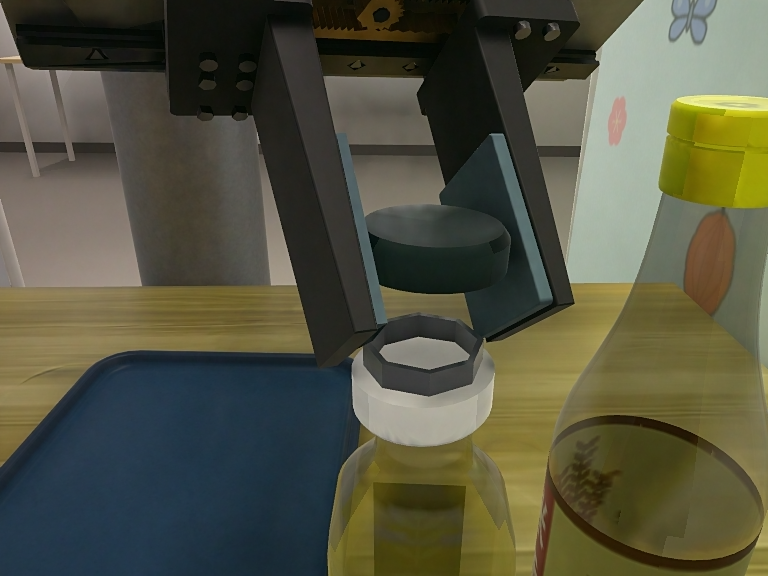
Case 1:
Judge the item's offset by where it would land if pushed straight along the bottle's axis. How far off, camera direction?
2 mm too close to the camera.

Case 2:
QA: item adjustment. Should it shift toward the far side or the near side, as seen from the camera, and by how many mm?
Far side, 2 mm

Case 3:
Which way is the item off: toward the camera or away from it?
Toward the camera, 2 mm.

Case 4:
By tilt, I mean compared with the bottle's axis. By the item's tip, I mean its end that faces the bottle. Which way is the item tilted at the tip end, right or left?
Left

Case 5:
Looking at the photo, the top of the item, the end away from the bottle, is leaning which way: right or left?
right

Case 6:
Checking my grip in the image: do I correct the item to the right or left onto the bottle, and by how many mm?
Left, 1 mm

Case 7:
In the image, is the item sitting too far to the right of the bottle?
Yes
